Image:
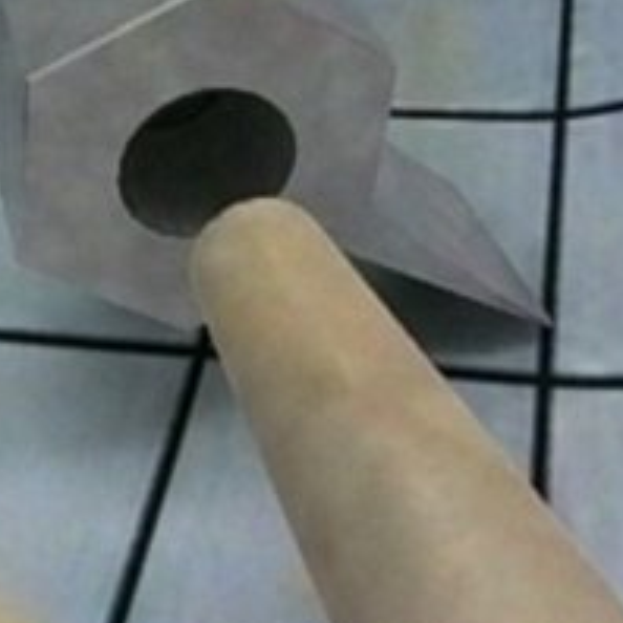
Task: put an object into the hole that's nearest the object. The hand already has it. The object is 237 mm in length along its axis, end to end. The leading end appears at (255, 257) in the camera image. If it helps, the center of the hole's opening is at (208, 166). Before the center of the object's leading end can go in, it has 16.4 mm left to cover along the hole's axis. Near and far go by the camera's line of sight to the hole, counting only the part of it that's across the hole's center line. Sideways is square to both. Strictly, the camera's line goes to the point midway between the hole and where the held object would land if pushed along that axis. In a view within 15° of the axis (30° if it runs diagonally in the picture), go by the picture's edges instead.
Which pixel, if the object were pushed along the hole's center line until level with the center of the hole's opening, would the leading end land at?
(205, 150)
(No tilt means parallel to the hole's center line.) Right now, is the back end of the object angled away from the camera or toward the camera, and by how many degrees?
Toward the camera, 13.5 degrees
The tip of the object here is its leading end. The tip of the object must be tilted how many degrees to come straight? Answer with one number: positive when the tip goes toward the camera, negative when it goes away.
+13.5°
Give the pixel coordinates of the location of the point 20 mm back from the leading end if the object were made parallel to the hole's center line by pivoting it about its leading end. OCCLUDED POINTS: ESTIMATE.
(334, 426)
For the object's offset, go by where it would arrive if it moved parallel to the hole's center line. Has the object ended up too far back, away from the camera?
No
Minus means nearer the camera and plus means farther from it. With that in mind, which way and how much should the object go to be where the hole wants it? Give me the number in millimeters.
+2 mm
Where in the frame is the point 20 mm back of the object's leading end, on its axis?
(323, 375)
